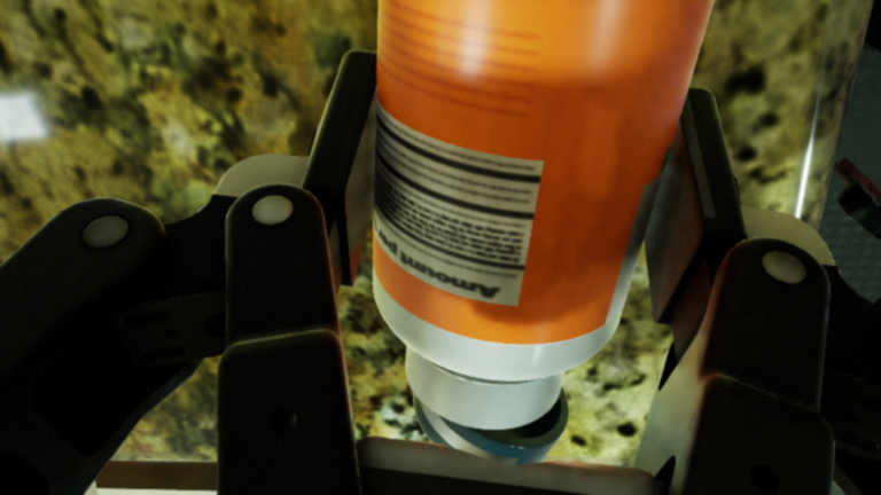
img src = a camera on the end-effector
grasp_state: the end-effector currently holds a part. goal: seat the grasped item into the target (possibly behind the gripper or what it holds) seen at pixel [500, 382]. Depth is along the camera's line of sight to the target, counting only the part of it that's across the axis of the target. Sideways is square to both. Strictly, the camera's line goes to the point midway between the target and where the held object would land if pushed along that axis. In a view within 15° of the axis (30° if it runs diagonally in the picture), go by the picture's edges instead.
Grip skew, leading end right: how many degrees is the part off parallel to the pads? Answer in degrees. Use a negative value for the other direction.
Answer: -0.2
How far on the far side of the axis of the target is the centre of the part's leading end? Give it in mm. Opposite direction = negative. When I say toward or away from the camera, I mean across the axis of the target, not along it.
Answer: -20.9
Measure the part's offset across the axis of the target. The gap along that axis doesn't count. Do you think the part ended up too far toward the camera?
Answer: Yes
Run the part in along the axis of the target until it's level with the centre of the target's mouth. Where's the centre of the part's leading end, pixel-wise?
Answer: (453, 420)
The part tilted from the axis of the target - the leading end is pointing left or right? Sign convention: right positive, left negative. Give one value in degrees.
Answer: 15.0
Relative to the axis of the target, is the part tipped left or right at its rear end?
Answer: left
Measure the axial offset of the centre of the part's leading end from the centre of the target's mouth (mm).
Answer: 18.2 mm
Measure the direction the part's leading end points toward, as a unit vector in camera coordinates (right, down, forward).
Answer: [-0.08, 0.84, 0.54]
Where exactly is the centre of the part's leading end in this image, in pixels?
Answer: (483, 368)
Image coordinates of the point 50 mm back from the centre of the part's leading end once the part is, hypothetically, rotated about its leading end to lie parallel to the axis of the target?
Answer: (589, 181)
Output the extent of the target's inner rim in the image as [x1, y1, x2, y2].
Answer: [438, 334, 560, 438]
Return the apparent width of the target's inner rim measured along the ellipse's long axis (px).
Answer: 136 px
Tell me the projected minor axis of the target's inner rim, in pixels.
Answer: 86 px
